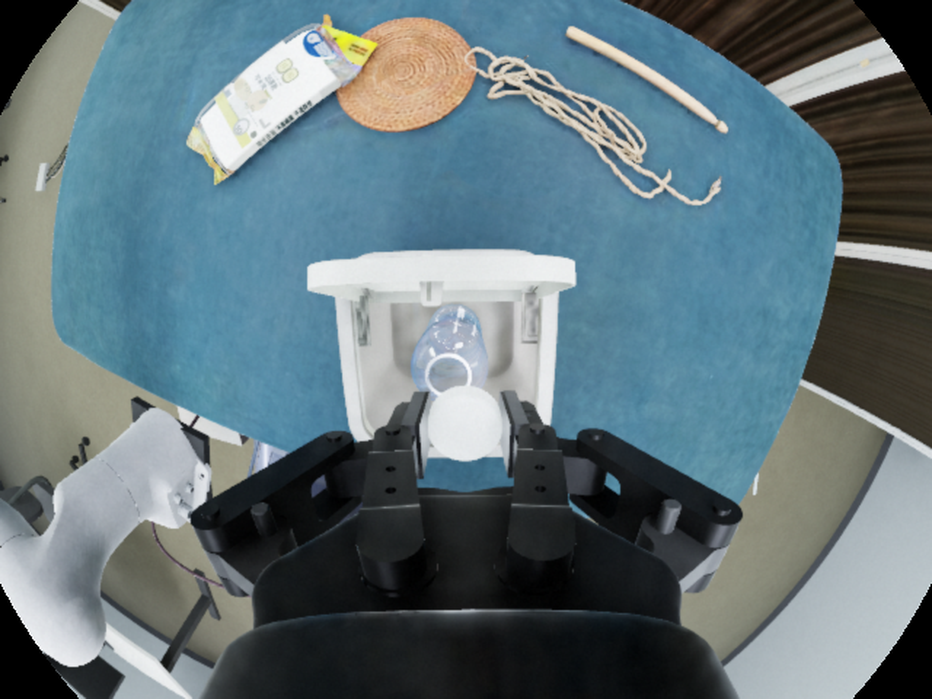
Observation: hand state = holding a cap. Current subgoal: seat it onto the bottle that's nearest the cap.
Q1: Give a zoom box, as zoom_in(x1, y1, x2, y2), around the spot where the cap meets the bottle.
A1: zoom_in(360, 290, 540, 470)
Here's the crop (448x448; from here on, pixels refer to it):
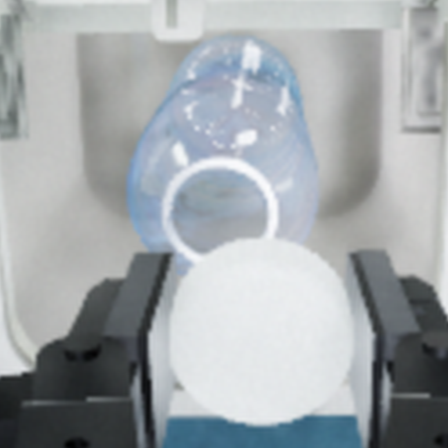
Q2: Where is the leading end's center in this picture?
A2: [261, 320]
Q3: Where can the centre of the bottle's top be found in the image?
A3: [219, 214]
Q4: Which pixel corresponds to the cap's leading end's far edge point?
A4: [256, 396]
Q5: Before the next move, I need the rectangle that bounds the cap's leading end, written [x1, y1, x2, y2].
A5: [172, 237, 350, 396]
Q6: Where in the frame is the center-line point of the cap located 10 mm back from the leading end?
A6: [261, 347]
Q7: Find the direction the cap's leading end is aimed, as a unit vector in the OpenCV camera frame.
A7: [-0.01, -0.26, 0.96]
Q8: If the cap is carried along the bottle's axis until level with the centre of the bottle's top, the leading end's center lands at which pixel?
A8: [259, 191]
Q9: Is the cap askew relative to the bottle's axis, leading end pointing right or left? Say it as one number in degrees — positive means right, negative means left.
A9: 0
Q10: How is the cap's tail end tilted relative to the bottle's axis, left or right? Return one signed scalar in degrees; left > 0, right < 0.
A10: 0
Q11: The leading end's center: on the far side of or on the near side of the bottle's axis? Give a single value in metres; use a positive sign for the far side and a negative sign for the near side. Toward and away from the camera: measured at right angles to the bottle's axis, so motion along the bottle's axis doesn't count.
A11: -0.0069
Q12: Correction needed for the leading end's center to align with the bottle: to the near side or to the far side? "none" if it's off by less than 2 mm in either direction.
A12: Far side
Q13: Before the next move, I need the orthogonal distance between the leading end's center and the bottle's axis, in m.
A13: 0.0120
